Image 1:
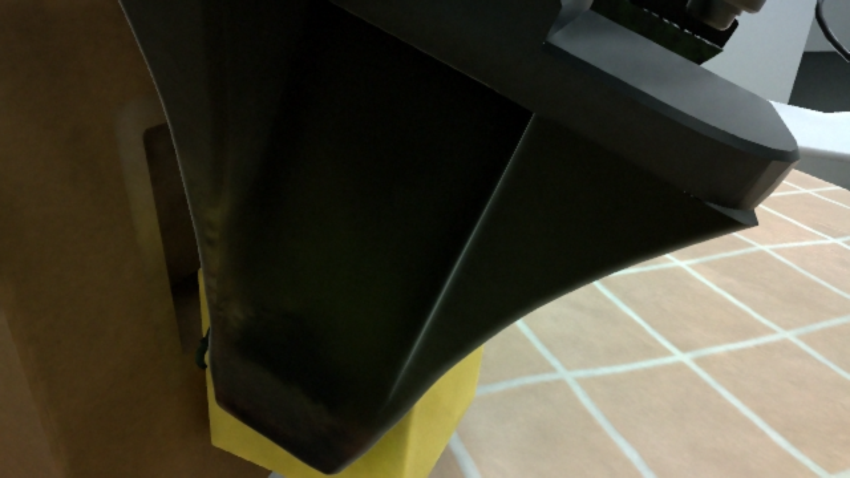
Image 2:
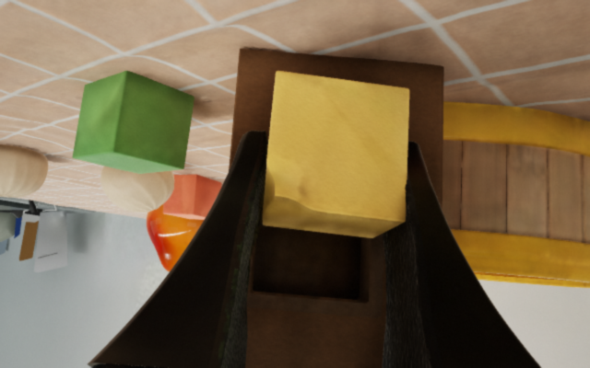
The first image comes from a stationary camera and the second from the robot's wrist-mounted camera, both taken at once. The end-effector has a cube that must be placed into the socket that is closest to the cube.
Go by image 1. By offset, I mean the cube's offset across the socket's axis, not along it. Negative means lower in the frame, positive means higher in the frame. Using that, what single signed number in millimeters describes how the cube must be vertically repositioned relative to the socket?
+16.1 mm
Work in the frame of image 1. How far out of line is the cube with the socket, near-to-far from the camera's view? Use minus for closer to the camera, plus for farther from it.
+9.5 mm
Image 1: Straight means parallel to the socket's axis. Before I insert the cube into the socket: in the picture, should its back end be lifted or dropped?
Lifted
